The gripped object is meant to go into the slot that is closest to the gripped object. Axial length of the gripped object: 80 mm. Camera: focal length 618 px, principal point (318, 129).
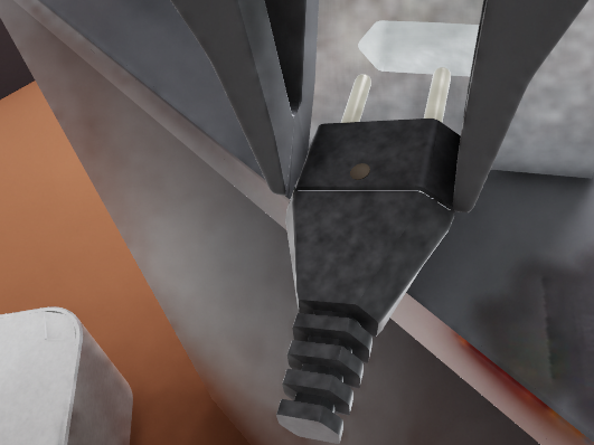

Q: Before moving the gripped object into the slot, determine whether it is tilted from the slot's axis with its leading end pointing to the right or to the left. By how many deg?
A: Right, 4 deg
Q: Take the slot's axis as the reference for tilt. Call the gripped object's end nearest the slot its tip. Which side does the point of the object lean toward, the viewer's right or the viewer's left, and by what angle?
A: The viewer's right, 4°
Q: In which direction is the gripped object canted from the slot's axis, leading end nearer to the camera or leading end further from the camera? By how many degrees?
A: Nearer, 2 deg
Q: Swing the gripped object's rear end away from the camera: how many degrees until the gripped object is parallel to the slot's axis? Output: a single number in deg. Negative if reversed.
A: -2
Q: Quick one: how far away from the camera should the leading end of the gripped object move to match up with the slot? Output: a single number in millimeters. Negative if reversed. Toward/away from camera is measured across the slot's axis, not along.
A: -5.0
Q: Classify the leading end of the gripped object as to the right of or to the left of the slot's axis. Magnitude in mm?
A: Left, 6.1 mm
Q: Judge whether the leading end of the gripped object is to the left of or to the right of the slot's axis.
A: Left
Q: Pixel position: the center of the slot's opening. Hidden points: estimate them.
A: (433, 49)
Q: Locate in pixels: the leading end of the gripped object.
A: (403, 73)
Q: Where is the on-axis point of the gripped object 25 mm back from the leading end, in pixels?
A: (381, 154)
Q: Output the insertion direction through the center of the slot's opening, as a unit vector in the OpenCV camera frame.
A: [0.20, -0.72, 0.67]
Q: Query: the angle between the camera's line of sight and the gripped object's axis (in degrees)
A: 44 deg
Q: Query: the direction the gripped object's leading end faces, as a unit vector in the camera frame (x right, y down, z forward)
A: [0.26, -0.73, 0.63]
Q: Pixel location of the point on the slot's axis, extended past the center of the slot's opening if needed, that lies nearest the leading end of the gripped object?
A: (432, 59)
